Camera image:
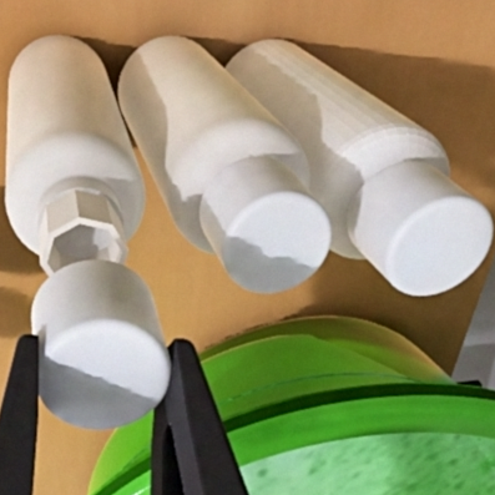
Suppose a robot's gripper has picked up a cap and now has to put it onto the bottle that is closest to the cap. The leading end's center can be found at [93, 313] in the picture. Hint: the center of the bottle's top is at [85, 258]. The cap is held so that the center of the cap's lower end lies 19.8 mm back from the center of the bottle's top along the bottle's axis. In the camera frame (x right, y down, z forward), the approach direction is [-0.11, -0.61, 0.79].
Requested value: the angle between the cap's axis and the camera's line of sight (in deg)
32 deg
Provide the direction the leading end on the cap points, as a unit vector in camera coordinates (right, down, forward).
[-0.12, -0.58, 0.81]
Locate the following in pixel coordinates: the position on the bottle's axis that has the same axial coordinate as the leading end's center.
[92, 306]
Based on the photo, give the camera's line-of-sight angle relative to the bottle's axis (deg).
30 deg
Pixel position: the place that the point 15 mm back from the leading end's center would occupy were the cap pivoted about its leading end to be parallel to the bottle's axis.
[100, 357]
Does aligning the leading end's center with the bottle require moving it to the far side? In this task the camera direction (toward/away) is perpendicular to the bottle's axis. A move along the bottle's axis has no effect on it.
no
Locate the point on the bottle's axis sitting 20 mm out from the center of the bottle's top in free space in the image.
[92, 307]
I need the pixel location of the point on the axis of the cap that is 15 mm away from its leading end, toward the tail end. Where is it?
[100, 355]
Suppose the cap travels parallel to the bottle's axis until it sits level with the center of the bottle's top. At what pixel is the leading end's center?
[85, 264]
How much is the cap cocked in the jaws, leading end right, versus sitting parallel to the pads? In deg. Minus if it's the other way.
0
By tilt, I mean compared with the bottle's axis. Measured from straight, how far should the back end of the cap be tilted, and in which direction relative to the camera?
2°, away from the camera
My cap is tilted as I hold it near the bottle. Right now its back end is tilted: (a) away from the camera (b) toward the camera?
b
